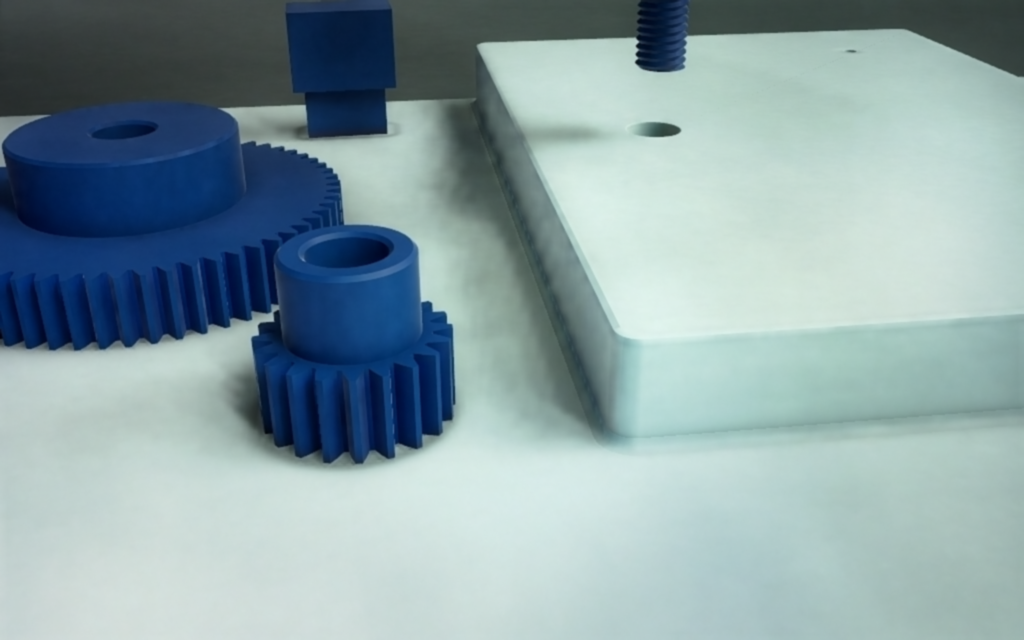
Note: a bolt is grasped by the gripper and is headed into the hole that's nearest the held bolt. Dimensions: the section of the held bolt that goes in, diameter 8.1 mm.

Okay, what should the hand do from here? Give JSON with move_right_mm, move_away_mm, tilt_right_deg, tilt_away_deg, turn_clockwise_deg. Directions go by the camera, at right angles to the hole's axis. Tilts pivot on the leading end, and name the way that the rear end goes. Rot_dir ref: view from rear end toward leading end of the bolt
{"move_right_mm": -0.5, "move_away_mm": 3.9, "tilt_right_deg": 0, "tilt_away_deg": 1, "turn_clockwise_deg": 0}
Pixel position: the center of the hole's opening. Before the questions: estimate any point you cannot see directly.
(653,128)
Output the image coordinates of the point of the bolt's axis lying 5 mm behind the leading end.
(661,35)
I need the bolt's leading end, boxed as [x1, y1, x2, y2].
[634, 60, 685, 72]
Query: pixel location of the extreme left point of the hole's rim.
(626,127)
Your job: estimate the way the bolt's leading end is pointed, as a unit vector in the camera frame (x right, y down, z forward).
[0.01, 0.89, 0.46]
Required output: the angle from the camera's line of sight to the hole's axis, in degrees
74°
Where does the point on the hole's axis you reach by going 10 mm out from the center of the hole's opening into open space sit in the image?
(656,70)
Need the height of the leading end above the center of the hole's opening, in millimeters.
11.5 mm
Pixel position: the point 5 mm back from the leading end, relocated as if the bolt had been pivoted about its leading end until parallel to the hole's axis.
(661,34)
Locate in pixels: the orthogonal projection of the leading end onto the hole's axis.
(657,60)
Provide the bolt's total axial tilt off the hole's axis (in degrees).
1°
